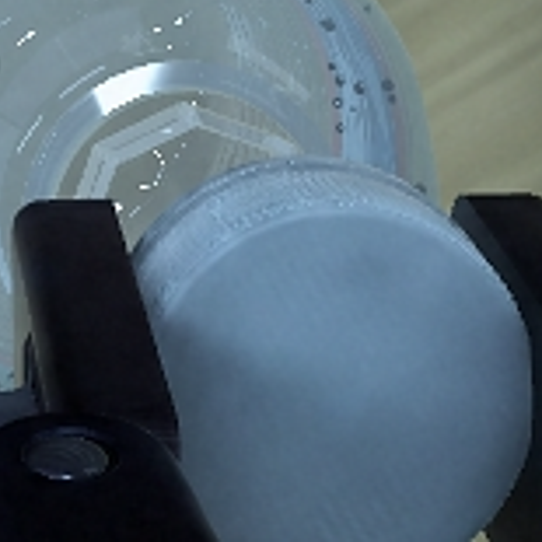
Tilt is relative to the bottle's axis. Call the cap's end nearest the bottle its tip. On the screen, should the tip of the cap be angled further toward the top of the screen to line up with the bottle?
No

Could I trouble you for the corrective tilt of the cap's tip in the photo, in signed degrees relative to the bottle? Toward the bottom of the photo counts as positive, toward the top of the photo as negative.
+4°

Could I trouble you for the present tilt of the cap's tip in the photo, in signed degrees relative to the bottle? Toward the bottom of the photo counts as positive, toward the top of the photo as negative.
-4°

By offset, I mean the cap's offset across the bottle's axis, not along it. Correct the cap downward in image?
No

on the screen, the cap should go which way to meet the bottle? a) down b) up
b

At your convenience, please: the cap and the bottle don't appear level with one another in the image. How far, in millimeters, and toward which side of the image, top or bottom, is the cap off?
Toward the bottom, 3 mm

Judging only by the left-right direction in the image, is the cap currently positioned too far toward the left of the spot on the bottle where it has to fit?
No
